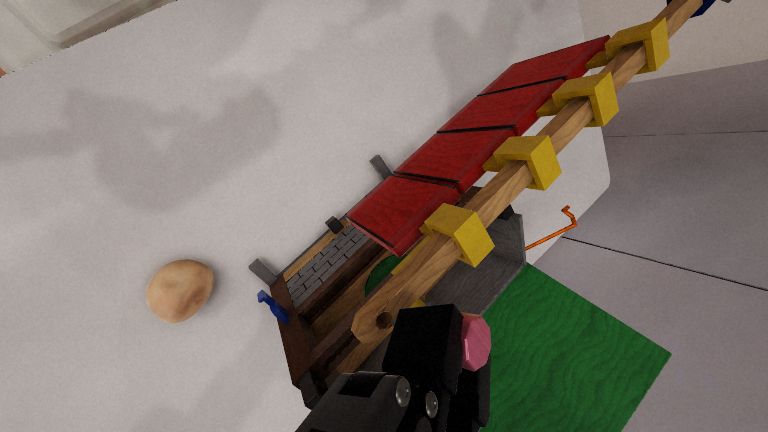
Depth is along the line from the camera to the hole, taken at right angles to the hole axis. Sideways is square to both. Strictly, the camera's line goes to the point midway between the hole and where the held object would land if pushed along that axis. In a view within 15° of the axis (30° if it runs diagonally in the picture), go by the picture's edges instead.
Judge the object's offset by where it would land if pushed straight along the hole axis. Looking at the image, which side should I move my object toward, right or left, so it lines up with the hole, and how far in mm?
Left, 1.7 mm
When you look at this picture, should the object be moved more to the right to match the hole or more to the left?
left
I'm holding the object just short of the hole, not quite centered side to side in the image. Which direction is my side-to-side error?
Rightward.
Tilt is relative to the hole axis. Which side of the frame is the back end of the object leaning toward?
Right
